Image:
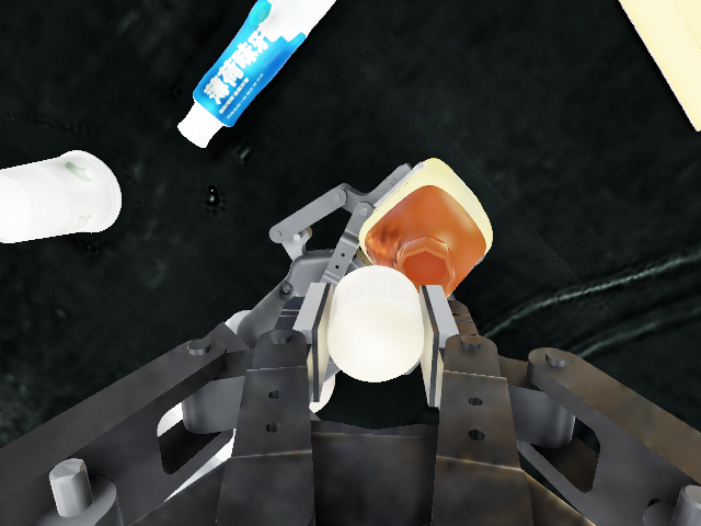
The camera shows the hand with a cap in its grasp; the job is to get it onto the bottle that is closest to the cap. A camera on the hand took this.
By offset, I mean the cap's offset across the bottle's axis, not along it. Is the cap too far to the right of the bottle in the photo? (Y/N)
N

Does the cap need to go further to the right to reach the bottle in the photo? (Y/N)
Y

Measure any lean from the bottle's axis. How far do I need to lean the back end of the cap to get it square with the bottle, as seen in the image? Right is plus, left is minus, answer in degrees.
-7°

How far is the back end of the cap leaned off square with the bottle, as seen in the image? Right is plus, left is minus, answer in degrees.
7°

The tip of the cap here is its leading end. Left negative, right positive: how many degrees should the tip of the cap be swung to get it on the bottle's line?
7°

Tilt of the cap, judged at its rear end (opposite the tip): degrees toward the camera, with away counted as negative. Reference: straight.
-4°

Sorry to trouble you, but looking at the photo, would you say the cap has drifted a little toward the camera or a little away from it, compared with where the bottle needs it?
away

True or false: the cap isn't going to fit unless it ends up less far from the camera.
True
